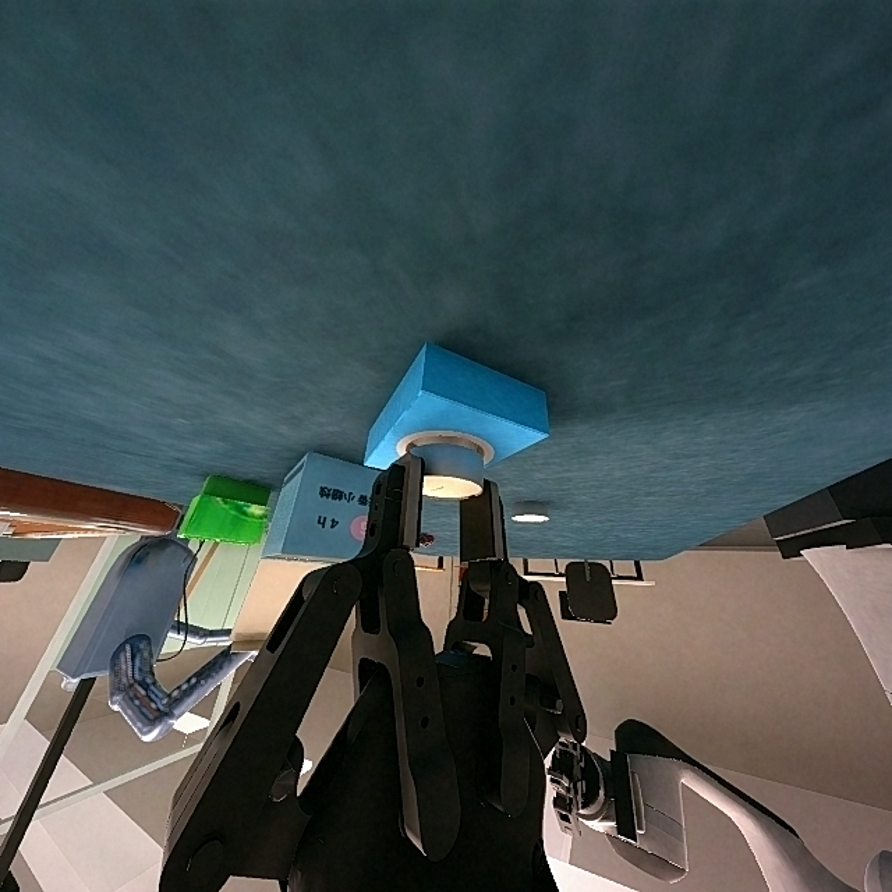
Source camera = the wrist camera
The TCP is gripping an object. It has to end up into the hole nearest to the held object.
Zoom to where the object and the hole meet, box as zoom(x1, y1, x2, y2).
zoom(360, 390, 530, 560)
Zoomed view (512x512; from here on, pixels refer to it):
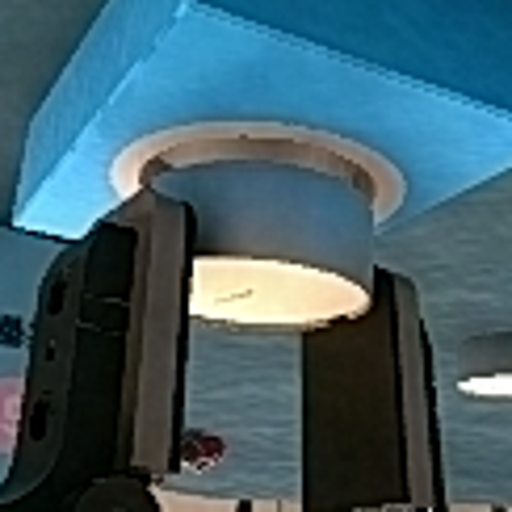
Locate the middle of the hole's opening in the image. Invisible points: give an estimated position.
[257, 190]
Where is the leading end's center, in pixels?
[256, 209]
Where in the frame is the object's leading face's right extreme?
[372, 217]
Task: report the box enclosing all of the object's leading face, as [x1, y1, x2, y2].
[139, 158, 373, 249]
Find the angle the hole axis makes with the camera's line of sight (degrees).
66°
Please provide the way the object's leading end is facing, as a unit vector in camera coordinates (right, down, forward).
[0.06, -0.90, 0.42]
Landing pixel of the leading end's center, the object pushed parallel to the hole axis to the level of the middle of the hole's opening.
[257, 186]
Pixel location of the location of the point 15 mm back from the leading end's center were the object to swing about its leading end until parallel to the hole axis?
[250, 298]
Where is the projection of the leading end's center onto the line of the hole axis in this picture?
[255, 213]
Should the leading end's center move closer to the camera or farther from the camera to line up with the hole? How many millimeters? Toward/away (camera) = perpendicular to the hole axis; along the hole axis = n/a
farther, 1.9 mm
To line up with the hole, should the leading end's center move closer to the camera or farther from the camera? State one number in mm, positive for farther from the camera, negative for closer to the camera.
1.9
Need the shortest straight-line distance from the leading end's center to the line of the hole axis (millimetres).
1.9 mm
